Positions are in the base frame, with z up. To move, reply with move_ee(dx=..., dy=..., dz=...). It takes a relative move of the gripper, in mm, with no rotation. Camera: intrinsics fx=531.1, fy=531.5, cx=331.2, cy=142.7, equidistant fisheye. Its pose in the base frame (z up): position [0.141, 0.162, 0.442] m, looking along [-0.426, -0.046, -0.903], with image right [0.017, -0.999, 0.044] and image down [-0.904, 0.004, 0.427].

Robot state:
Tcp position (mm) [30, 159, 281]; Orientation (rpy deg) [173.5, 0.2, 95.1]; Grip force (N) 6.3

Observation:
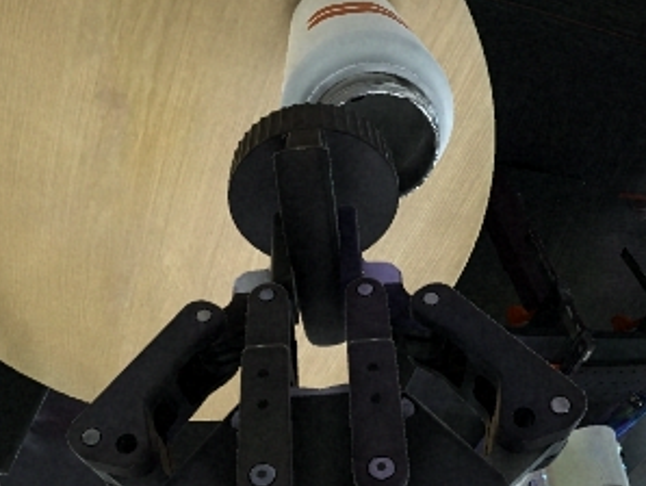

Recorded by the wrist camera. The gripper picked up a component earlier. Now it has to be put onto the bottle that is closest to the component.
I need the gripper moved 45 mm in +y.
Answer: move_ee(dx=0, dy=45, dz=0)
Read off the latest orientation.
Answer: [173.5, 0.2, 95.1]
